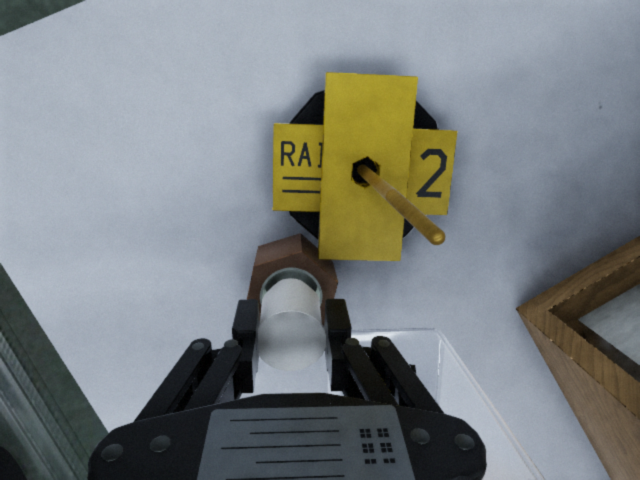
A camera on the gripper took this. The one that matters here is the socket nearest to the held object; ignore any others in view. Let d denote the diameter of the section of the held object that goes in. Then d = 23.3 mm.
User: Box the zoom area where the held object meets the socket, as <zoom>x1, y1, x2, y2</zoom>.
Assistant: <zoom>210, 220, 340, 350</zoom>
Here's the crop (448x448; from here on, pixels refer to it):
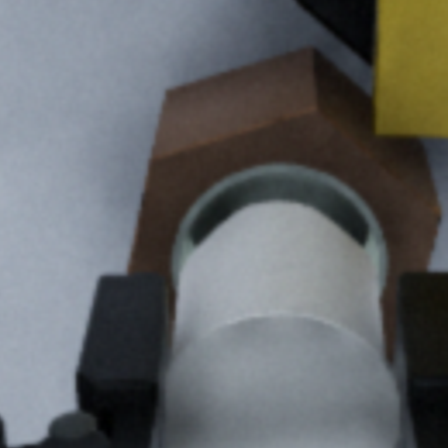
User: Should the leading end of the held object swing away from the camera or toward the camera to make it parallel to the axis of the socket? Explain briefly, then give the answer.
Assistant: Leading end at (278, 289)
20 mm back along its center line: (278, 386)
If it were straight, that would be at (278, 368)
The difference has a component of 19.4 px away from the camera
At about 8.5 px/mm, that's 19.4 / 8.5 = 2.3 mm
Its rear end leans asin(2.3 / 20) = 7° that way, so its leading end points toward the camera
Answer: Away
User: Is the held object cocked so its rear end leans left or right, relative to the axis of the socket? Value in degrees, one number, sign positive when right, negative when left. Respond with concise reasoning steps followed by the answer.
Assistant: Leading end at (278, 289)
20 mm back along its center line: (278, 386)
If it were straight, that would be at (278, 368)
The difference has a component of 0.5 px left
At about 9.42 px/mm, that's 0.5 / 9.42 = 0.1 mm
Its rear end leans asin(0.1 / 20) = 0° that way
Answer: 0
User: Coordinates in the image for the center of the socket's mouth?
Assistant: (279, 265)
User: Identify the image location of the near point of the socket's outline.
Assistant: (279, 172)
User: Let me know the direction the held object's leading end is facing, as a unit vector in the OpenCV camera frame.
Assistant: [-0.06, -0.39, 0.92]
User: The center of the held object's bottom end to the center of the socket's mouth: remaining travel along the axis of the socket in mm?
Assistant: 6.0 mm
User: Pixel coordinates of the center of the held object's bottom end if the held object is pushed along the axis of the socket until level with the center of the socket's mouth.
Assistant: (278, 268)
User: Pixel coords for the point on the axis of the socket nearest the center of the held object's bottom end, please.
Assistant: (280, 286)
